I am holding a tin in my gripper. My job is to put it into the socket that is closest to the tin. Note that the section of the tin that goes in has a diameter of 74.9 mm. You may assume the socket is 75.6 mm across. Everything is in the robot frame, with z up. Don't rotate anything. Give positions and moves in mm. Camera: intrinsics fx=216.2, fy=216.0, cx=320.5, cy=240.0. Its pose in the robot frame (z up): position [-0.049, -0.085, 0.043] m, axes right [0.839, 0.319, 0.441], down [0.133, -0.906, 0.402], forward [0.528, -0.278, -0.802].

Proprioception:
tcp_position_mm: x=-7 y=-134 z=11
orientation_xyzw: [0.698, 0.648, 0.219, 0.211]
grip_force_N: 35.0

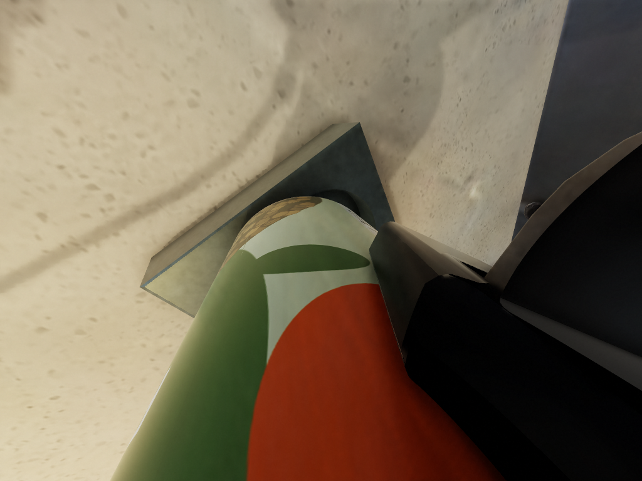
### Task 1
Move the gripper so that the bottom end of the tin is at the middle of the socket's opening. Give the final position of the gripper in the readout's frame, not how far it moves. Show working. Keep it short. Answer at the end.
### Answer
Now at x=-7 y=-134 z=11
Move by x=20 y=5 z=-15
x: -7 + 20 = 13
y: -134 + 5 = -129
z: 11 - 15 = -4
So: x=13 y=-129 z=-4
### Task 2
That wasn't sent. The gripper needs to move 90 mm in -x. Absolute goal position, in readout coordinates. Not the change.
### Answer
x=-97 y=-134 z=11
